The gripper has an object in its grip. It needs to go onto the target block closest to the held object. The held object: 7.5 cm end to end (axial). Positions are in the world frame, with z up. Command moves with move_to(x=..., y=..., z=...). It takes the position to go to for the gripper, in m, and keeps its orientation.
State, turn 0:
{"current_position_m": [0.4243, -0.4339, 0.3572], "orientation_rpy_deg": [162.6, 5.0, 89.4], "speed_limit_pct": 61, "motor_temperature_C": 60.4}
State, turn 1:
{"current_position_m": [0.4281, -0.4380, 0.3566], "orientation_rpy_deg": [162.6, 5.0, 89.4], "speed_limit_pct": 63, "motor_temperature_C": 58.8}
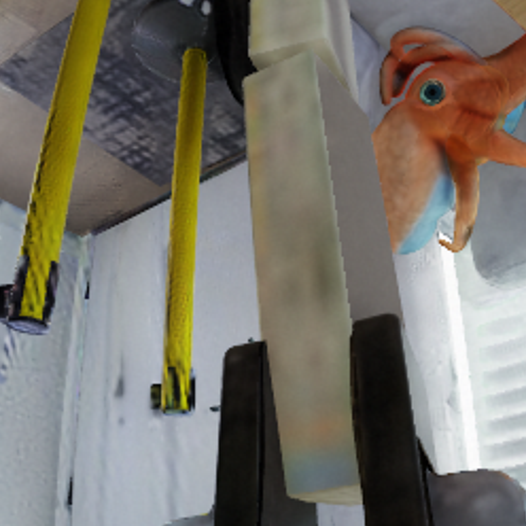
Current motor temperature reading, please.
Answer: 58.8 C

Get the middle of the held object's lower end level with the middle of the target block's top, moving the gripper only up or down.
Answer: move_to(x=0.4281, y=-0.4380, z=0.3557)
